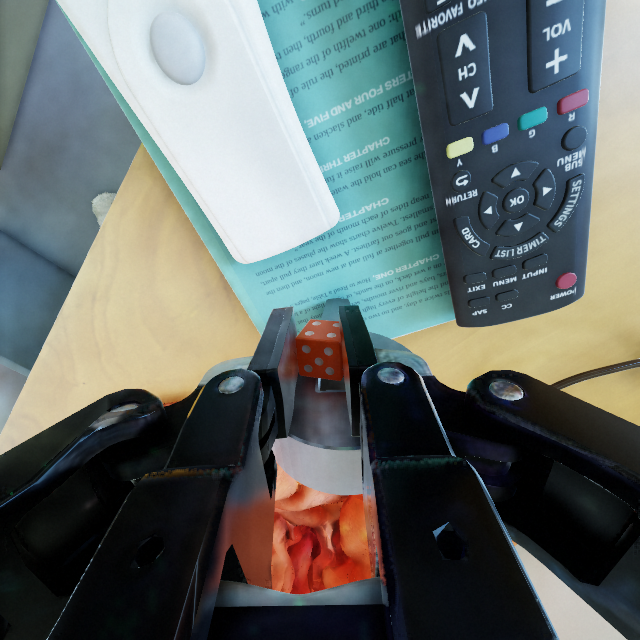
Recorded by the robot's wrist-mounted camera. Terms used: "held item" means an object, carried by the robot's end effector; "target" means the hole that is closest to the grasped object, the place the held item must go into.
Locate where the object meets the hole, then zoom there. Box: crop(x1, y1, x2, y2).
crop(260, 280, 390, 410)
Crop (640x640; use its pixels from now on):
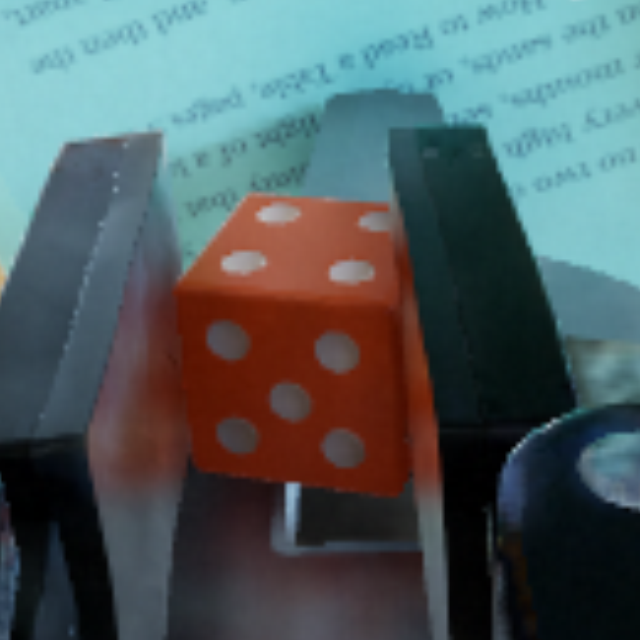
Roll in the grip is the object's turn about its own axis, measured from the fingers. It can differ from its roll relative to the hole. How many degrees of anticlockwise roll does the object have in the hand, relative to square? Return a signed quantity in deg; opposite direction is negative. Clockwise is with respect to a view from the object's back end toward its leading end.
-18
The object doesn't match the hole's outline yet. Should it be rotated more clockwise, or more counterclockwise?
It should be rotated more counterclockwise.
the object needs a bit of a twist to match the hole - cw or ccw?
ccw
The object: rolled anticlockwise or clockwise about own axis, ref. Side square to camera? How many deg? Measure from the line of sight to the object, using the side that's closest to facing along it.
19 degrees clockwise
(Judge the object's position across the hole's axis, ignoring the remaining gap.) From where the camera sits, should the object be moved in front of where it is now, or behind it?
in front
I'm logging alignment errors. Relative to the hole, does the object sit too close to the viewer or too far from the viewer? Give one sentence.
It sits too far from the viewer.
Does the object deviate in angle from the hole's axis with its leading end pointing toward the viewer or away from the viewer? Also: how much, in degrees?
5 degrees toward
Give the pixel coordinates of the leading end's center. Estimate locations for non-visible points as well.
(325, 427)
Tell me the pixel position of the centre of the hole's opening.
(403, 459)
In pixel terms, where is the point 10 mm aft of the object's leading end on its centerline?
(316, 304)
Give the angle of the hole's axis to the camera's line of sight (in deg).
49
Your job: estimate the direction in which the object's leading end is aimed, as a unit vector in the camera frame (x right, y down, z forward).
[0.07, 0.90, 0.42]
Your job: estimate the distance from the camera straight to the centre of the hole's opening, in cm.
10.0 cm
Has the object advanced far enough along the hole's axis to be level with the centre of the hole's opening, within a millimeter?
Yes
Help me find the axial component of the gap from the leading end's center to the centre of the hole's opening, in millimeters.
1.0
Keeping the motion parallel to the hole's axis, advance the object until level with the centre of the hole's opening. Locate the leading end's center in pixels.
(325, 437)
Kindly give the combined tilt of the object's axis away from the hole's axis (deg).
5
